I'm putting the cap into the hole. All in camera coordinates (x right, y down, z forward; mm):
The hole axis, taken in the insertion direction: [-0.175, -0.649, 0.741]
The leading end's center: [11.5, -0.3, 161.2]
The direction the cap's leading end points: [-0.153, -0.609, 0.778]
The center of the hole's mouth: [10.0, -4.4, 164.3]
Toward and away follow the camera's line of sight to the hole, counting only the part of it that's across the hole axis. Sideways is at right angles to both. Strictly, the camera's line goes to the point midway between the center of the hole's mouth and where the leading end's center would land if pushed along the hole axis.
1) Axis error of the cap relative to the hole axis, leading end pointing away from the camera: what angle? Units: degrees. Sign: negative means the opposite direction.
3

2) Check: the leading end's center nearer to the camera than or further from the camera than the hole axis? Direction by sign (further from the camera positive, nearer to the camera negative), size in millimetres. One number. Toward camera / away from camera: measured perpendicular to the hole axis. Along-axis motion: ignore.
1.1

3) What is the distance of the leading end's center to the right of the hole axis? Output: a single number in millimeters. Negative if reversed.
0.2
